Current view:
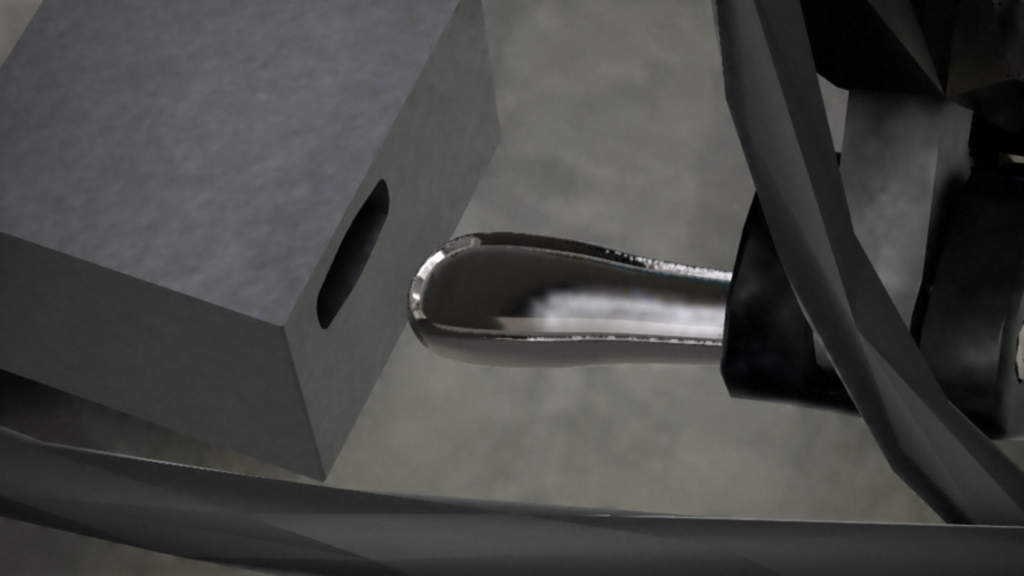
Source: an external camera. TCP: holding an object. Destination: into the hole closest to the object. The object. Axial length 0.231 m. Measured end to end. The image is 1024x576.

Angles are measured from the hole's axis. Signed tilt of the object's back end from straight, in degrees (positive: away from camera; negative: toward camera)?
-21°
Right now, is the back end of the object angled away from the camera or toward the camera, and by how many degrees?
Toward the camera, 21 degrees
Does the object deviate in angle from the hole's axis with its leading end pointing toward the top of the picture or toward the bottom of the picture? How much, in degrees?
10 degrees down
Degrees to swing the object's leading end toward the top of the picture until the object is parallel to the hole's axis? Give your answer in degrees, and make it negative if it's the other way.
10
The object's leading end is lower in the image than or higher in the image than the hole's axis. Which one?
lower
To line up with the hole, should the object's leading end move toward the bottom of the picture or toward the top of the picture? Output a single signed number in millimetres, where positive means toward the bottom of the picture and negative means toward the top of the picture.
-2
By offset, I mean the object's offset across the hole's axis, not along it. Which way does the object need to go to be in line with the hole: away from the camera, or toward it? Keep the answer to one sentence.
It needs to go away from the camera.
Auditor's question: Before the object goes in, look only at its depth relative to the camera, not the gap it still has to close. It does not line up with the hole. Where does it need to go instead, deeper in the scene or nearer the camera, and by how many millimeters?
Deeper in the scene, 2 mm
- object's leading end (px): (420, 291)
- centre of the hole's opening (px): (353, 254)
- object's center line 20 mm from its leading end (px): (532, 301)
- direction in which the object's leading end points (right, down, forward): [-0.81, -0.07, 0.58]
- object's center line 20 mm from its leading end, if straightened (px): (546, 333)
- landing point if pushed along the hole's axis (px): (344, 266)
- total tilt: 23 degrees
